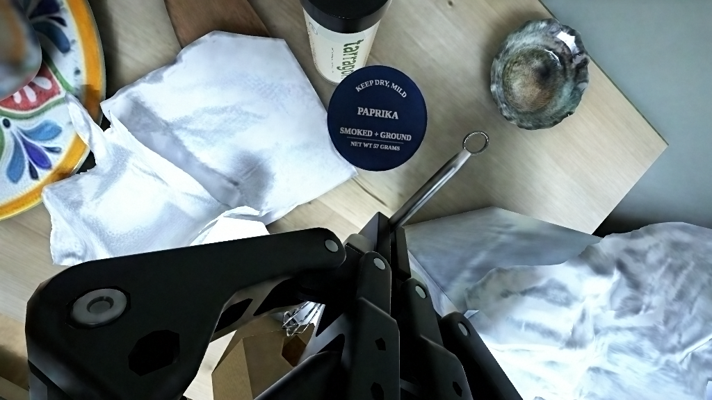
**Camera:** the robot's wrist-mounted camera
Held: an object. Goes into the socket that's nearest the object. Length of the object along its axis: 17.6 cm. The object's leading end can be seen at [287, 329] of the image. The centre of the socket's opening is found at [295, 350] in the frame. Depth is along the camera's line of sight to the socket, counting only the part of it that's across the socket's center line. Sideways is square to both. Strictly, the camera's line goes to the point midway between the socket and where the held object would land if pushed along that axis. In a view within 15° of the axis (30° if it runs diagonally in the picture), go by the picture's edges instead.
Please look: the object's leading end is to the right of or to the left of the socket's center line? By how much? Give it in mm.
14.5 mm left
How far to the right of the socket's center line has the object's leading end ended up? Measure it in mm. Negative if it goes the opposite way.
-14.5
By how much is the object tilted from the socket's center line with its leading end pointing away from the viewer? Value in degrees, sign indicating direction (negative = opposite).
9
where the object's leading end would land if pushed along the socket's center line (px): [283, 332]
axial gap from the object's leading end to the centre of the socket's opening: 4.7 mm
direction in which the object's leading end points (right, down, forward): [-0.58, 0.69, 0.44]
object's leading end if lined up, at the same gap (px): [298, 346]
